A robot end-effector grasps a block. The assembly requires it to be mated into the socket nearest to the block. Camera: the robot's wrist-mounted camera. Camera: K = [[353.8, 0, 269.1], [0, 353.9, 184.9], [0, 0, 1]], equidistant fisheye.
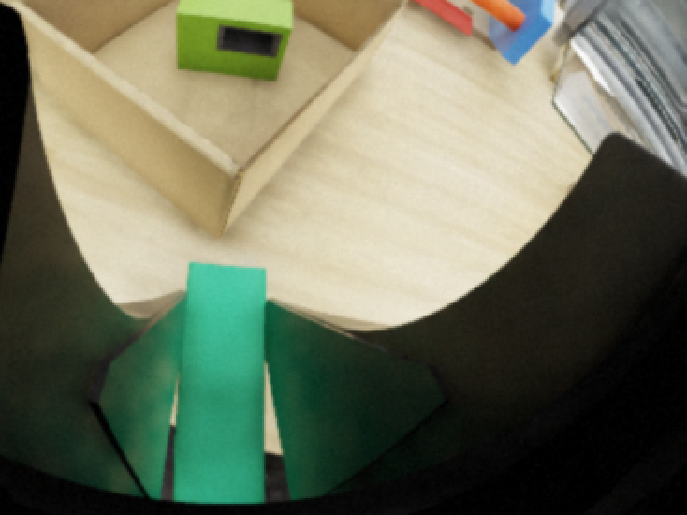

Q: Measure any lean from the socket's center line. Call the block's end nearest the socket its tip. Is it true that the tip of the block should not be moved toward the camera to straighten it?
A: No
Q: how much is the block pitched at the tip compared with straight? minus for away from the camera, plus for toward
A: -10°
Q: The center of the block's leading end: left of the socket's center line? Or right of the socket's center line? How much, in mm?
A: left, 0.3 mm
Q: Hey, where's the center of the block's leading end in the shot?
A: [226, 272]
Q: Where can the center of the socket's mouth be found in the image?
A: [248, 41]
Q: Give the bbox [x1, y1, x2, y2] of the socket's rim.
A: [221, 27, 277, 55]
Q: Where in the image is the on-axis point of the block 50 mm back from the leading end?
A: [220, 404]
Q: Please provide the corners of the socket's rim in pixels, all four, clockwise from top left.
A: [223, 27], [277, 35], [271, 55], [221, 48]
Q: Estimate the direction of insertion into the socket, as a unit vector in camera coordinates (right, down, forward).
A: [0.04, -0.91, 0.42]
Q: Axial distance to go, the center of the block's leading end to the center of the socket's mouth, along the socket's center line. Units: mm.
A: 124.0 mm
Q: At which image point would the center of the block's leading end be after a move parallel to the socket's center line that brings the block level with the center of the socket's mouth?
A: [248, 41]
